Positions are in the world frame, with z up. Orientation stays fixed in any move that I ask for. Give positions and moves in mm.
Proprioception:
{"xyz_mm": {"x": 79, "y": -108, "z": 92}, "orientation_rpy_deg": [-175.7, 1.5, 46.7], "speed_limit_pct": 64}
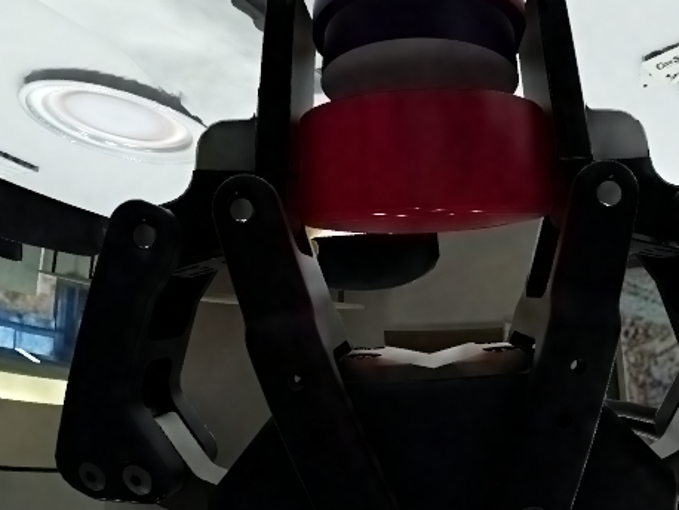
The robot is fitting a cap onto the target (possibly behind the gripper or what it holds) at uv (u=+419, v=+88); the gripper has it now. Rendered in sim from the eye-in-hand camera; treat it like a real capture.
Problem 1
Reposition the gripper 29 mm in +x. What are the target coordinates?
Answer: {"x": 108, "y": -108, "z": 92}
